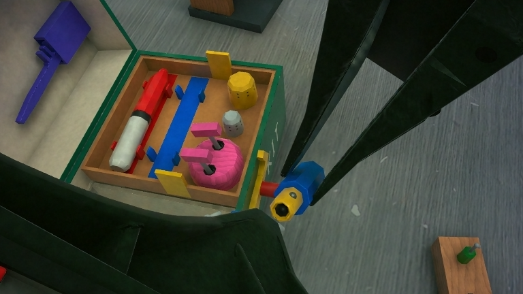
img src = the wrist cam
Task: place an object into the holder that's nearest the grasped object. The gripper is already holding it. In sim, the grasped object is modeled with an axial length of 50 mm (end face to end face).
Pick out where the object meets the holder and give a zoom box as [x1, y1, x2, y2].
[240, 180, 340, 280]
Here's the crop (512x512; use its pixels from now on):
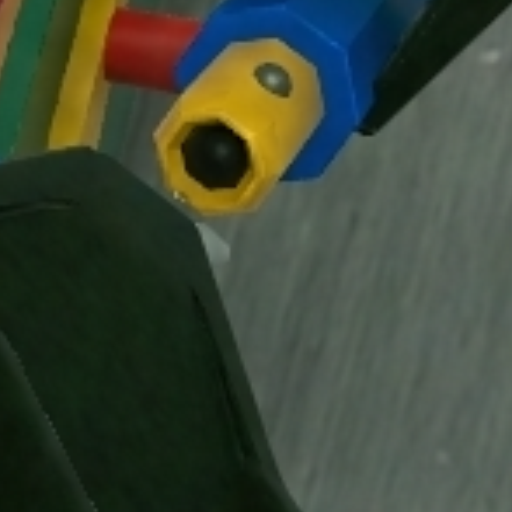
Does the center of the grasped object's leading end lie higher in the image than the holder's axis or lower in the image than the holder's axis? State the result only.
Lower
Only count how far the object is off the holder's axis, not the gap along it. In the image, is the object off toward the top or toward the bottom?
Bottom
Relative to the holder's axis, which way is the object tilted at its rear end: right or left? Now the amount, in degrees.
Unclear from this view: probably between 43° left and 9° left. A closer look or another angle would help.
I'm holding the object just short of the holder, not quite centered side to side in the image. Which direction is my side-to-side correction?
Leftward.
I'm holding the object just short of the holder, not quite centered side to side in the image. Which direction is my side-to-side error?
Rightward.
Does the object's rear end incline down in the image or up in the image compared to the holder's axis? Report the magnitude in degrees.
Hard to tell from this view: somewhere between 36° up and 1° up. A closer look or another angle would help.
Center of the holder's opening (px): (210, 161)
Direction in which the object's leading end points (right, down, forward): [0.57, 0.23, 0.79]
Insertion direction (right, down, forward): [0.32, -0.23, 0.92]
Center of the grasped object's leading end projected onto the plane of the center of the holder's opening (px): (239, 227)
